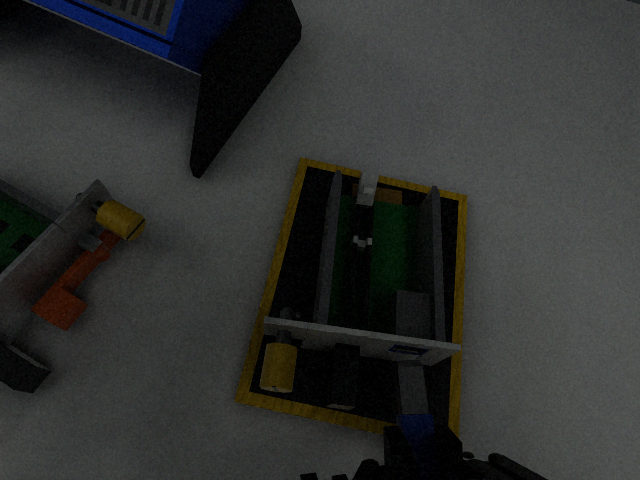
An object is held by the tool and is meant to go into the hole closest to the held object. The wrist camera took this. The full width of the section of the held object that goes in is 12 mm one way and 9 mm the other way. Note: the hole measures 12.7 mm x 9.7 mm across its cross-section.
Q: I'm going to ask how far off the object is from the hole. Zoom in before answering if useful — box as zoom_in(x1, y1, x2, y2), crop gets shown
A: zoom_in(330, 340, 470, 480)
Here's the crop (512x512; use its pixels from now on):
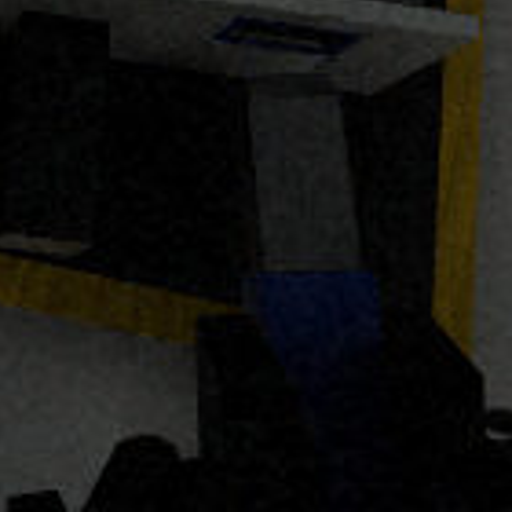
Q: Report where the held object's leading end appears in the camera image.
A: [282, 78]
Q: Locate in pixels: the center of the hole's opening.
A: [287, 38]
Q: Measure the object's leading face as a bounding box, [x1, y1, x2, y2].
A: [234, 72, 332, 83]
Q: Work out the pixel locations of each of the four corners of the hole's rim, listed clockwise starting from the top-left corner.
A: [227, 40], [249, 22], [350, 36], [324, 53]
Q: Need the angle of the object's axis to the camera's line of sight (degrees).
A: 82.5°
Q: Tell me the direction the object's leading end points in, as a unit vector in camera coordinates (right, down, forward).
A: [-0.03, -0.91, 0.42]
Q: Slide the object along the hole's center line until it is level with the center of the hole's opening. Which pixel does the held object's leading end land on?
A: [282, 31]
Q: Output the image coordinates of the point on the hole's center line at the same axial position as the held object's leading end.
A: [287, 84]
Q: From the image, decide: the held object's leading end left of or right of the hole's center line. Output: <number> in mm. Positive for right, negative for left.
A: -1
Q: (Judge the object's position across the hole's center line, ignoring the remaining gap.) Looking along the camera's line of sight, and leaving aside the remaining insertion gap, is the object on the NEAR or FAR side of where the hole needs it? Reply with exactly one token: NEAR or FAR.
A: NEAR
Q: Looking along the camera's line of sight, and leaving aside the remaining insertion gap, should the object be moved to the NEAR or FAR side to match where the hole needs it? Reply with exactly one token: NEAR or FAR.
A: FAR
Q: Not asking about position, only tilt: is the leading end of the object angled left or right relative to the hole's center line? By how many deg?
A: left, 7.1°
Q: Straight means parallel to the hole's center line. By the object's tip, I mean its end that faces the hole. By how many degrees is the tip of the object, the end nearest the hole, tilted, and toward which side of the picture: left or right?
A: 7.1° to the left
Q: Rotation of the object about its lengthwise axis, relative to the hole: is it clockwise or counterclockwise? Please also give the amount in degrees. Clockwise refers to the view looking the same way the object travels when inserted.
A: counterclockwise, 5.4°
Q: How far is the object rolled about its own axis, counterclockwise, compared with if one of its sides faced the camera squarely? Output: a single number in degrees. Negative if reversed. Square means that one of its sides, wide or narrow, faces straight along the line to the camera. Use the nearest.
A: -13.1
